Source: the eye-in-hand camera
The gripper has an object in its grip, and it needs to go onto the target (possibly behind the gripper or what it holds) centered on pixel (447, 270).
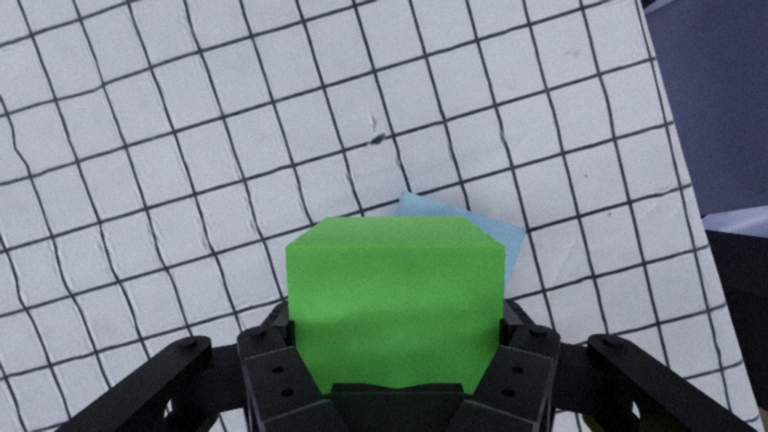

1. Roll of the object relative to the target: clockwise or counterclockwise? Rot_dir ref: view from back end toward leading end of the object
Counterclockwise

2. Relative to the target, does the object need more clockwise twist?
Yes.

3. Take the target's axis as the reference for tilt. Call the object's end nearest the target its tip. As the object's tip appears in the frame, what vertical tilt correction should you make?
Tip tilted down

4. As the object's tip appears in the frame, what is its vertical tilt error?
Tip tilted up

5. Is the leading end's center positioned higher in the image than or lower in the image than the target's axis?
Lower

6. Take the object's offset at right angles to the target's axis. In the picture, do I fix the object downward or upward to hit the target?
Fix it upward in the picture.

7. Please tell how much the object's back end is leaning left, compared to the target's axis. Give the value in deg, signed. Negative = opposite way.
1

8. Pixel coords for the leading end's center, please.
[395, 281]

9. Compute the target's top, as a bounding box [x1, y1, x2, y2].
[368, 190, 528, 347]

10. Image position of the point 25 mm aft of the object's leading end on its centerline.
[395, 298]

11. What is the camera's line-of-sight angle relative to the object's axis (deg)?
18

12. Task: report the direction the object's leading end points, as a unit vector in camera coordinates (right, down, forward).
[0.03, -0.13, 0.99]

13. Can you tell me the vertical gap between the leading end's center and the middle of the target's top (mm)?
8.6

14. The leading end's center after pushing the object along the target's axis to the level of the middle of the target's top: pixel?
[394, 276]

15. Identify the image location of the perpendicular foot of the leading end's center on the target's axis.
[450, 274]
